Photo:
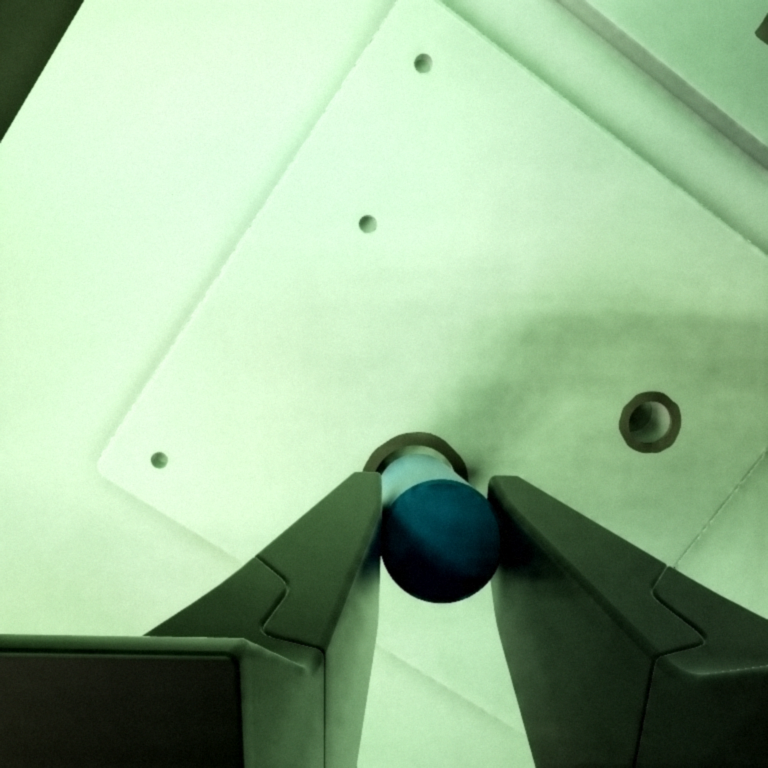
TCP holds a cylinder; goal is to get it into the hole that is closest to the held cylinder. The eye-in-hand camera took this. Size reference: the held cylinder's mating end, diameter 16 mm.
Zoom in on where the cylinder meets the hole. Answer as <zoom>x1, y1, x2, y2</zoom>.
<zoom>200, 398, 570, 768</zoom>
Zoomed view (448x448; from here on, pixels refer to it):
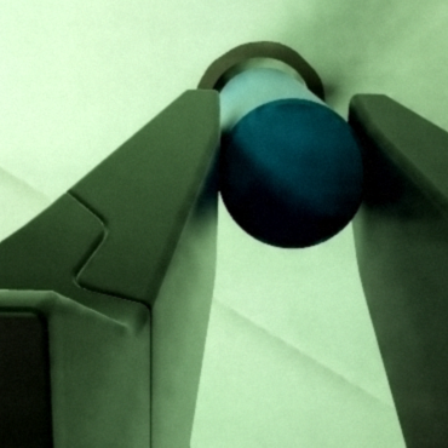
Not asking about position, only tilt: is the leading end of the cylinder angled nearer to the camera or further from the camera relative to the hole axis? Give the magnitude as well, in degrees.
13 degrees further
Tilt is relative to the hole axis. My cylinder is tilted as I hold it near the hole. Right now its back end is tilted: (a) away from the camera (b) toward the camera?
b
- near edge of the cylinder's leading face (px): (250, 68)
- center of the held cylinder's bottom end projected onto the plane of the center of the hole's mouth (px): (261, 108)
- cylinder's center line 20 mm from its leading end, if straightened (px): (276, 164)
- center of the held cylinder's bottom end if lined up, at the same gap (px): (262, 115)
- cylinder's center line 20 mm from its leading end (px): (272, 133)
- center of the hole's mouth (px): (259, 107)
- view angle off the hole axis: 19 degrees
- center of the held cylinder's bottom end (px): (263, 116)
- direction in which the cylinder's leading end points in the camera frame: [-0.02, 0.03, 1.00]
